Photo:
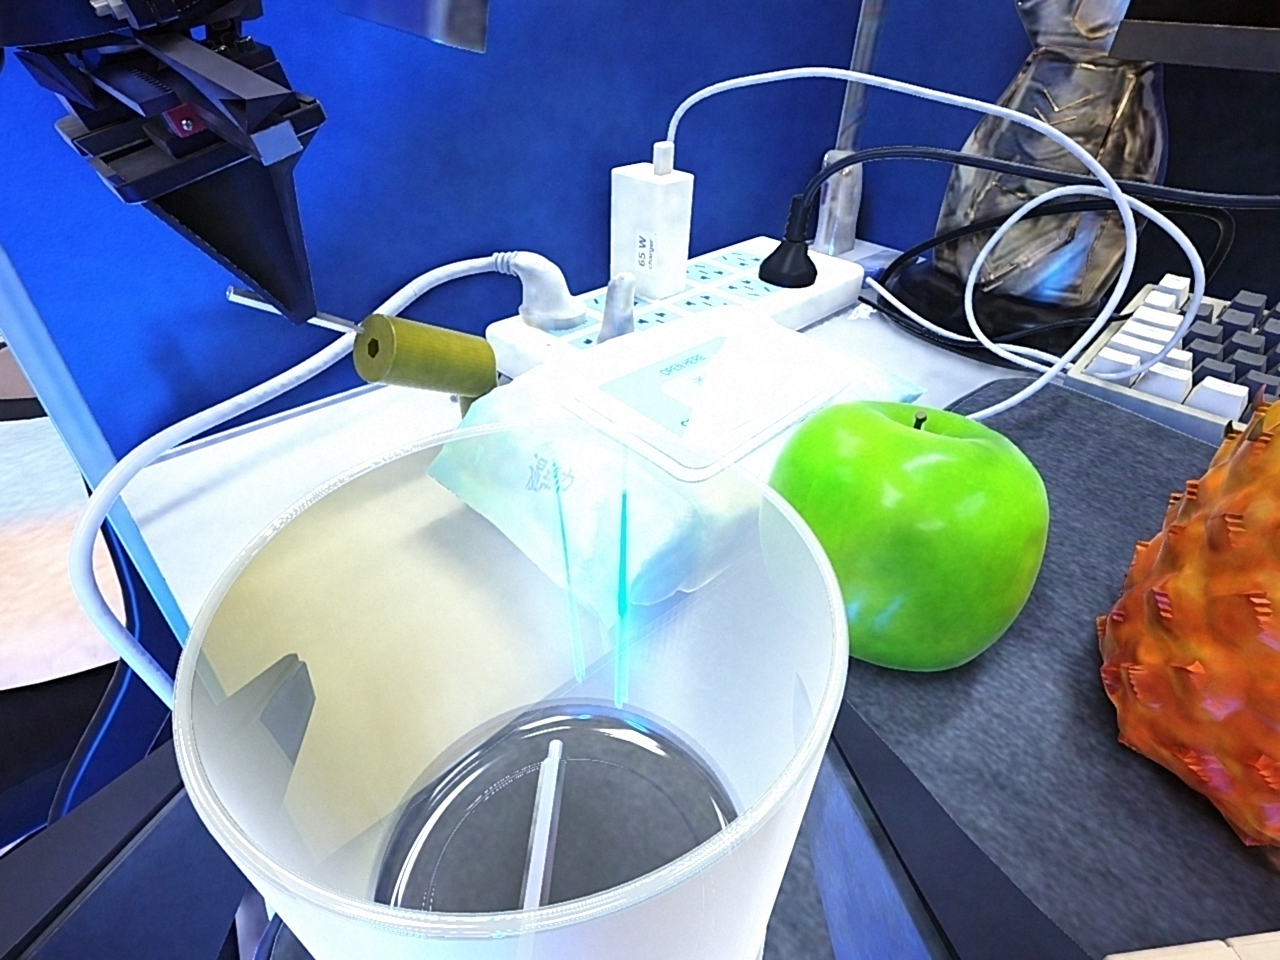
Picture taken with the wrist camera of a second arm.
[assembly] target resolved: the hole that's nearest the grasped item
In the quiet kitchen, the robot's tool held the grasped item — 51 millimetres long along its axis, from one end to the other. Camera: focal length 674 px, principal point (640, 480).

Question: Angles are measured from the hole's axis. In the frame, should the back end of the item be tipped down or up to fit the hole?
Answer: down
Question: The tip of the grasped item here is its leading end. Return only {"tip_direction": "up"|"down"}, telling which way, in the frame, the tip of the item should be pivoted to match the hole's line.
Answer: {"tip_direction": "up"}
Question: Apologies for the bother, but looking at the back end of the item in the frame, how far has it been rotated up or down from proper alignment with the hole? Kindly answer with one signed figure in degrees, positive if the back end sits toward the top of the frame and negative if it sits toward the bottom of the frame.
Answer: +4°
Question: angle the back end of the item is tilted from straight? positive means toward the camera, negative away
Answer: -6°
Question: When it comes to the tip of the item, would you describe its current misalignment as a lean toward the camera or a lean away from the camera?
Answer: Toward
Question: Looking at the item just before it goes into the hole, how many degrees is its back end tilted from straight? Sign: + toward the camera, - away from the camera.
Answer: -6°
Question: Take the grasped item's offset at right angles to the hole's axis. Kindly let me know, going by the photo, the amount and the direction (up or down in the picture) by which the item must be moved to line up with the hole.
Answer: Down, 6.1 mm
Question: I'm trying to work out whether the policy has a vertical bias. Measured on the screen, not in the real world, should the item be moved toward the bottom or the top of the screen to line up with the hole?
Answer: Bottom
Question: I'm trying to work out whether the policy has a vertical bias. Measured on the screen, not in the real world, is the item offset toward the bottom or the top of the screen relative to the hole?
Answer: Top
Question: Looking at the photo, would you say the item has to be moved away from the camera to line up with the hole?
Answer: No
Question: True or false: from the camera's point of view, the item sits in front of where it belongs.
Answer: False
